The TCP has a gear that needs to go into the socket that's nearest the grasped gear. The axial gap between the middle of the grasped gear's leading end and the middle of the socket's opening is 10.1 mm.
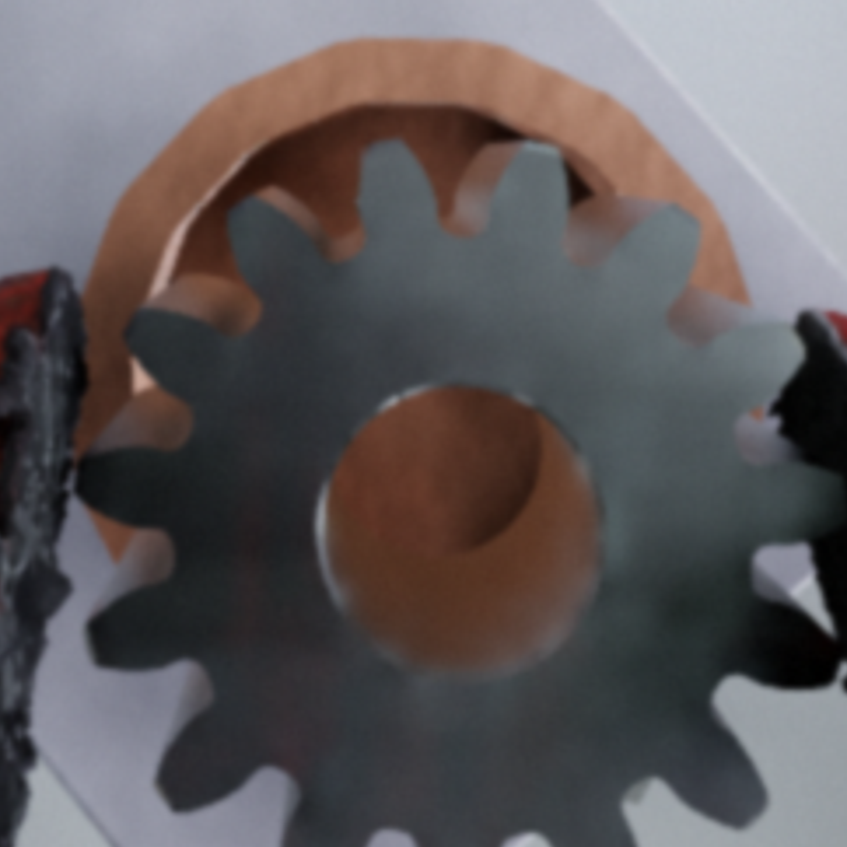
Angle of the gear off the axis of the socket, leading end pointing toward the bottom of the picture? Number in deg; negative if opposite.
+1

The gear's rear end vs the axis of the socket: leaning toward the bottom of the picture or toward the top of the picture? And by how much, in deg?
1 degree up

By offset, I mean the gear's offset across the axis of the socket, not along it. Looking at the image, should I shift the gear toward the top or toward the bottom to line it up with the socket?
Shift it toward the top of the image.

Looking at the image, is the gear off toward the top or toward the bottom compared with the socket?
It's off toward the bottom of the image.
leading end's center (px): [434, 443]
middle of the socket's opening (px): [415, 384]
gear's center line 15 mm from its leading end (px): [448, 489]
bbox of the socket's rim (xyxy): [134, 101, 698, 678]
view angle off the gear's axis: 11 degrees
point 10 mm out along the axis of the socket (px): [423, 409]
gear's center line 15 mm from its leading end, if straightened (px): [450, 496]
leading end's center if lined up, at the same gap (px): [423, 409]
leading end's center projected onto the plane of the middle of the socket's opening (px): [425, 415]
